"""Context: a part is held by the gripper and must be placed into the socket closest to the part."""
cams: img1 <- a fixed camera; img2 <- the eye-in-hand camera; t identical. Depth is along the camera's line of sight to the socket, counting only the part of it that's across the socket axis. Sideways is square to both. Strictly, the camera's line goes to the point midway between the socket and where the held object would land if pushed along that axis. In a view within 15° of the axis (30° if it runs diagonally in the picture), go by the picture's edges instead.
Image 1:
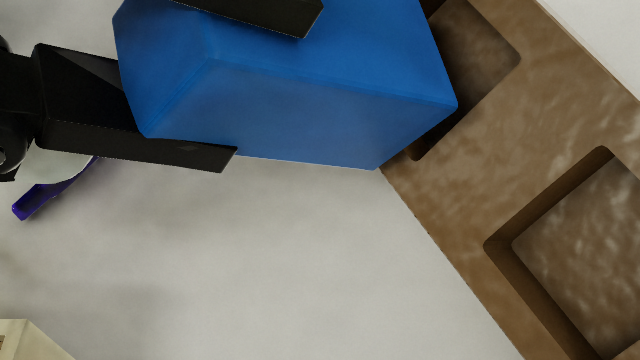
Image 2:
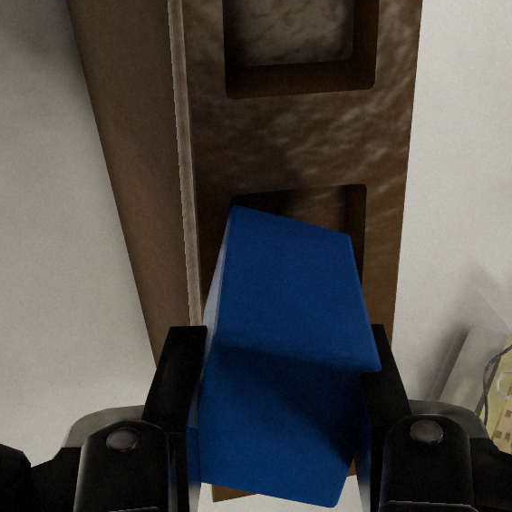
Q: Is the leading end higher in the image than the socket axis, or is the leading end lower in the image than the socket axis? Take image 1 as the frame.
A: Lower
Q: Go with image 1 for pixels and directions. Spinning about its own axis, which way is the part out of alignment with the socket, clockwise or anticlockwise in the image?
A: It's out clockwise.
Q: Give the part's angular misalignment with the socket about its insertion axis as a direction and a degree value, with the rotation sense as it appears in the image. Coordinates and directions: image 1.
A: clockwise 16 deg
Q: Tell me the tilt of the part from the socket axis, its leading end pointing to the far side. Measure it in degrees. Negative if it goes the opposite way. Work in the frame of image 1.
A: -16
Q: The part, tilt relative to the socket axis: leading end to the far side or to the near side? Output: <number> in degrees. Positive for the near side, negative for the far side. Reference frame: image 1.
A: 16
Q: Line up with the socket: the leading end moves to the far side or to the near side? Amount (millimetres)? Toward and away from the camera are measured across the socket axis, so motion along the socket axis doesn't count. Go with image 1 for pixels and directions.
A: Near side, 0.9 mm
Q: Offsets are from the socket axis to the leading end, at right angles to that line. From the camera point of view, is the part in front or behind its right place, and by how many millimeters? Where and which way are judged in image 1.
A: Behind, 0.9 mm
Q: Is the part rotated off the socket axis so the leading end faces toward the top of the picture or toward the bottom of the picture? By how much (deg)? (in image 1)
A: Up, 6°
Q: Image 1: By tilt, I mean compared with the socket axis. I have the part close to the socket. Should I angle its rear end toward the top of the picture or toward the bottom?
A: Top
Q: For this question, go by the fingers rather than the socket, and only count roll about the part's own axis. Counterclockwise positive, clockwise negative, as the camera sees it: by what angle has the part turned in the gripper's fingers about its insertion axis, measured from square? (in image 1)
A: -15°
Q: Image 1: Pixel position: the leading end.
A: (394, 86)
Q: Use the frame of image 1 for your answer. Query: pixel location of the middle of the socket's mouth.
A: (422, 62)
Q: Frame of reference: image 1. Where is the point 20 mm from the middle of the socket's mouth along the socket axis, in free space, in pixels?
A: (380, 44)
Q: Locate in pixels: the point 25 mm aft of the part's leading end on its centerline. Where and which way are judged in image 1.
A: (308, 68)
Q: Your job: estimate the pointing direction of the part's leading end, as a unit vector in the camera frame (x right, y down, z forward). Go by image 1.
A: [0.78, 0.07, 0.63]
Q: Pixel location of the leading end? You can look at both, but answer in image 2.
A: (277, 275)
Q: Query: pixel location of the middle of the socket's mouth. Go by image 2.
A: (299, 247)
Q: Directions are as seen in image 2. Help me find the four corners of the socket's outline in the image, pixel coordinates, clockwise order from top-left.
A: (229, 195), (368, 180), (361, 293), (233, 311)
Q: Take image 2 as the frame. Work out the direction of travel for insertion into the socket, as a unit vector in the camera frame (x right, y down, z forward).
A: [-0.25, -0.50, 0.83]
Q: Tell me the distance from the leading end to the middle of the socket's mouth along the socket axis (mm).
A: 6.8 mm
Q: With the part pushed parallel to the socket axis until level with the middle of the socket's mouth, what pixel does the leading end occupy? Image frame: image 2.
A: (271, 259)
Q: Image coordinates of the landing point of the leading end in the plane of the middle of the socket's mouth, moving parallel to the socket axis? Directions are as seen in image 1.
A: (407, 90)
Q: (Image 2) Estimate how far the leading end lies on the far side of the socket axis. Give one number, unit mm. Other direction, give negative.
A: 0.1
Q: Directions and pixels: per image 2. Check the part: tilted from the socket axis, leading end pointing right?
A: Yes
